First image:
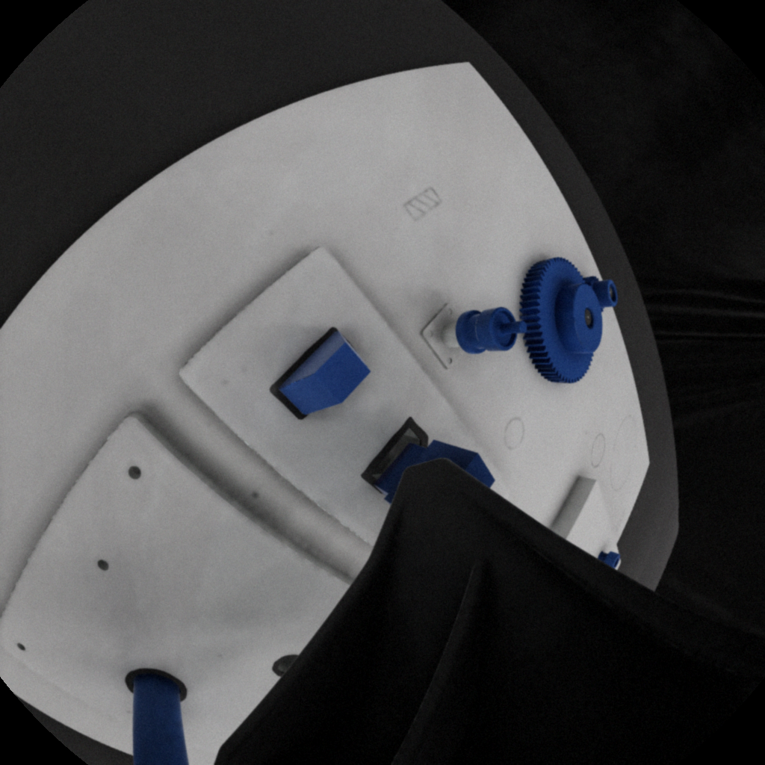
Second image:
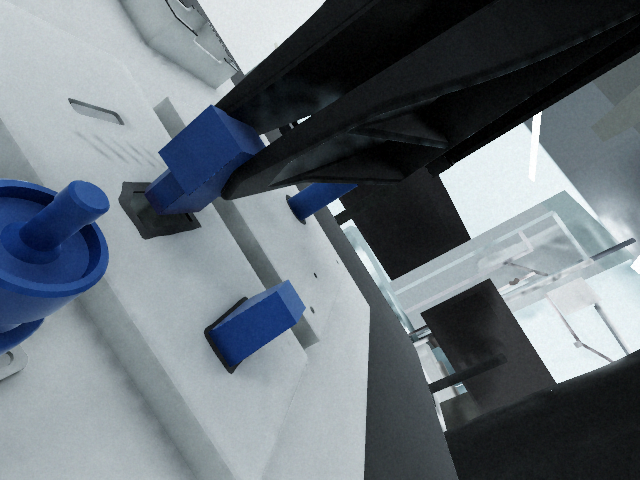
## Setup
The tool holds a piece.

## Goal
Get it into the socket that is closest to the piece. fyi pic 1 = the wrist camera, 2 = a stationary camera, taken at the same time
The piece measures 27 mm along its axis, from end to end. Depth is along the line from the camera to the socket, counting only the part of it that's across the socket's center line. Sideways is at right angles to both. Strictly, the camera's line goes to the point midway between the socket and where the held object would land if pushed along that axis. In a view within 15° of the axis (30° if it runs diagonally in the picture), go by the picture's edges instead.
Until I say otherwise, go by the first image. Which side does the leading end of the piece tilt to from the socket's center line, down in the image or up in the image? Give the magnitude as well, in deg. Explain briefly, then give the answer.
Leading end at (399, 470)
10 mm back along its center line: (419, 480)
If it were straight, that would be at (418, 480)
The difference has a component of 0.2 px down in the image
At about 3.65 px/mm, that's 0.2 / 3.65 = 0.1 mm
Its back end leans asin(0.1 / 10) = 1° that way, so its leading end points up in the image
So: 1 degree up
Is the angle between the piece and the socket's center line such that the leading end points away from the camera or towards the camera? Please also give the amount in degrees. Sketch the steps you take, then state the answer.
If it were straight, the piece would be seen about 36° from end-on
It's seen about 39° from end-on
Its back end leans 39 - 36 = 3° away from the camera, so its leading end points towards the camera
So: 3 degrees towards
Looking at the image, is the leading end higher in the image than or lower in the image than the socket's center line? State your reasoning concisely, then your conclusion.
Leading end at (399, 470), socket at (400, 460)
Gap along the axis ≈ 1.7 mm
Pushed straight in, it lands at (396, 469)
Its miss has a component of 10.3 px down in the image
Scale that way ≈ 3.3 px/mm
Offset = 10.3 / 3.3 = 3.1 mm
So: Lower
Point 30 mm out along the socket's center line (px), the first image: (469, 488)
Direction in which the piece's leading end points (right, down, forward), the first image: [-0.53, -0.07, 0.85]
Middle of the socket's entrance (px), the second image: (161, 208)
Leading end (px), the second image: (172, 201)
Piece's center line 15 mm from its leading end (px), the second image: (213, 166)
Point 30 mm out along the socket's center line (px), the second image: (255, 139)
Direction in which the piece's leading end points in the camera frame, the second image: [-0.80, 0.54, 0.24]
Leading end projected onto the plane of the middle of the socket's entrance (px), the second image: (167, 204)
